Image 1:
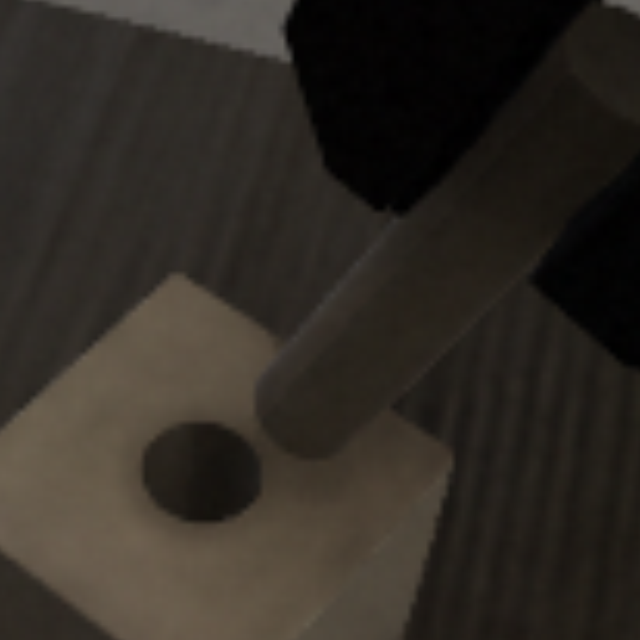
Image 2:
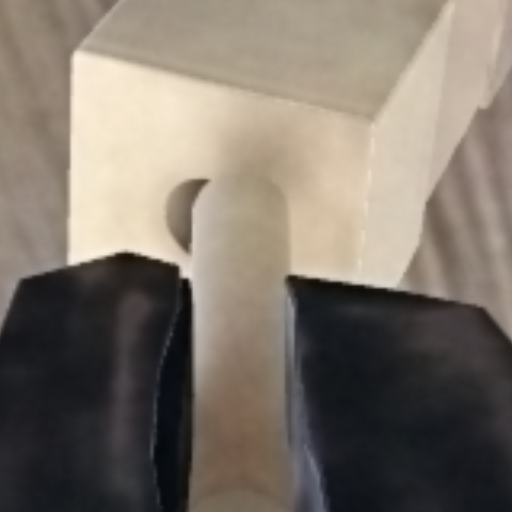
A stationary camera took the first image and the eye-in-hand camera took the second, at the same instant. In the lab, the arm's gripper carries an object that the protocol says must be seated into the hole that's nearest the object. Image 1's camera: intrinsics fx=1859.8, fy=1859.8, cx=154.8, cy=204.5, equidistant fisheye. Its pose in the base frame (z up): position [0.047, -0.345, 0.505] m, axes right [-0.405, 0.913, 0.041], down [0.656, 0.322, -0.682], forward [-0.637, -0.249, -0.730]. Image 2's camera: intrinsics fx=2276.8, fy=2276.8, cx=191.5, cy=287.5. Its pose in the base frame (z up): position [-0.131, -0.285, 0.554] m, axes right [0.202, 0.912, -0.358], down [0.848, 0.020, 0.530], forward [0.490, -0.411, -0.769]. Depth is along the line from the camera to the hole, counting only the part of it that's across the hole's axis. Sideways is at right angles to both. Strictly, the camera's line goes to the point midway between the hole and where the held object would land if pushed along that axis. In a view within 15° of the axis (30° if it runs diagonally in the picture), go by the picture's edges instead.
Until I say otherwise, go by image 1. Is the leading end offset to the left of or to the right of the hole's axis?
right
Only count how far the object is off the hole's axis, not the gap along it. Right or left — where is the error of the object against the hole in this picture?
Right
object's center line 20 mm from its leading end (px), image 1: (422, 284)
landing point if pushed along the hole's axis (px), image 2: (262, 180)
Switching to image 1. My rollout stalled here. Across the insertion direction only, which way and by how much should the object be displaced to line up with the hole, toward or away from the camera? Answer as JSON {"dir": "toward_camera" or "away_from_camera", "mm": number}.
{"dir": "toward_camera", "mm": 2.9}
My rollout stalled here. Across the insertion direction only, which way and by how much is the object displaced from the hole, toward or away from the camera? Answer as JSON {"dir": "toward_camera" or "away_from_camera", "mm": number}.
{"dir": "away_from_camera", "mm": 2.9}
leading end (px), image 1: (303, 410)
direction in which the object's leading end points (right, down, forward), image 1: [-0.34, 0.51, 0.79]
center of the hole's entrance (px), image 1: (202, 471)
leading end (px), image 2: (241, 211)
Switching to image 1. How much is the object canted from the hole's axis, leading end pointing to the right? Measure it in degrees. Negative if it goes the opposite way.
-18.5
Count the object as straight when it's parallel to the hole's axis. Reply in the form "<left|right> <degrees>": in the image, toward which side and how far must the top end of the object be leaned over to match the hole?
left 18.5
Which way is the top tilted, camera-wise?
Toward the camera.
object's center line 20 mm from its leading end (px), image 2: (240, 334)
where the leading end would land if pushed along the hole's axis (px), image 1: (296, 453)
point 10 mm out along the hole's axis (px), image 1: (210, 392)
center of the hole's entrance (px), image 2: (211, 223)
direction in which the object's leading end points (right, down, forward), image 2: [0.02, -0.53, 0.85]
